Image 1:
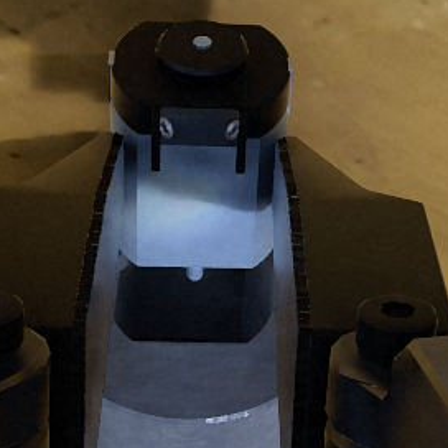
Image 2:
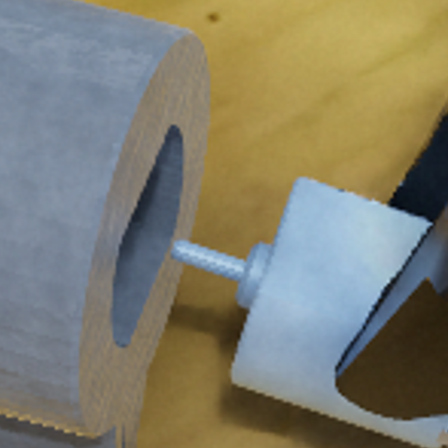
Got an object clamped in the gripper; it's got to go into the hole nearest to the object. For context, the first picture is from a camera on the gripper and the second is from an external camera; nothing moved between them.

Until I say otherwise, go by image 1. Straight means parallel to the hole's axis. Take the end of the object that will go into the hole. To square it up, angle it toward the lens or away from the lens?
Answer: Away from the lens

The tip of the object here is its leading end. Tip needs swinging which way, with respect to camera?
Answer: Away from the camera.

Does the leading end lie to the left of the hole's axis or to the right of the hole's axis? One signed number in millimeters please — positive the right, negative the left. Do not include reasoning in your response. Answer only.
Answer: 0.3

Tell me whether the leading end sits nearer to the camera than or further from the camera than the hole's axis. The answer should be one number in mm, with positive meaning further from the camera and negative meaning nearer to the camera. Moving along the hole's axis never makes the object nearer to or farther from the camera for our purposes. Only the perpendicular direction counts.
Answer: 0.3

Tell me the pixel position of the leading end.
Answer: x=194, y=276

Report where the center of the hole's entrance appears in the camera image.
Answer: x=192, y=289

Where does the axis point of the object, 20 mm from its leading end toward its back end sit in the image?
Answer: x=198, y=153

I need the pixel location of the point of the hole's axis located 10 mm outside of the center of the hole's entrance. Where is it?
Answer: x=194, y=239

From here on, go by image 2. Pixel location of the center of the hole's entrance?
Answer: x=149, y=237

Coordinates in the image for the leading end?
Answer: x=173, y=248

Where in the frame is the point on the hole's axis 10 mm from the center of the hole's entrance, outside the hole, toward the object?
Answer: x=255, y=264

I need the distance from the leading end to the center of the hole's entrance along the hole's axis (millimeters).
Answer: 2.4 mm

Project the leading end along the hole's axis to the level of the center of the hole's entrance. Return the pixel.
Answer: x=148, y=241

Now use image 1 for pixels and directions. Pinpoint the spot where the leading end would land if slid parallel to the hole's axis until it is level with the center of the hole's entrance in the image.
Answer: x=194, y=287

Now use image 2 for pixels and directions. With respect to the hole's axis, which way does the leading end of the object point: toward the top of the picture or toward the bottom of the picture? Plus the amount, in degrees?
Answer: up, 4.4 degrees

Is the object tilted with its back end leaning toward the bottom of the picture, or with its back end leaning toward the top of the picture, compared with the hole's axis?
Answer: down
